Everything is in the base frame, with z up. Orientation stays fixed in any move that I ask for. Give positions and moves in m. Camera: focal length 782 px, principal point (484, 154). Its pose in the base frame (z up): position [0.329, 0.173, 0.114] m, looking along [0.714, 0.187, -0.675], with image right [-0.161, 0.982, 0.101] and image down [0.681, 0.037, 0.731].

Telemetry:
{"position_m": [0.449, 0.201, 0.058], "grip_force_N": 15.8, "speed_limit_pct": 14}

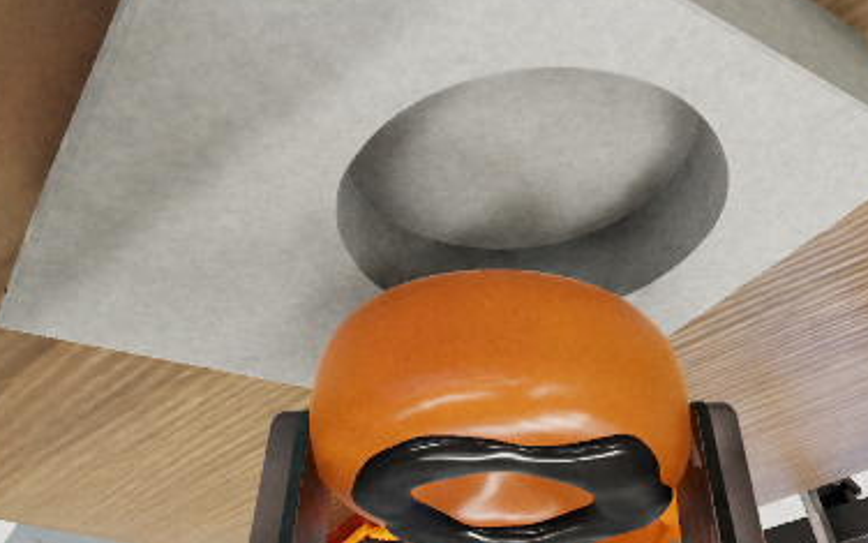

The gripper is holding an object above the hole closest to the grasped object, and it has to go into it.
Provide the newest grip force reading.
15.8 N

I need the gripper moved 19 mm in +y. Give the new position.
[0.449, 0.220, 0.058]

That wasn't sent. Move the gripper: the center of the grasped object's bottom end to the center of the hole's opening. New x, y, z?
[0.424, 0.204, 0.049]
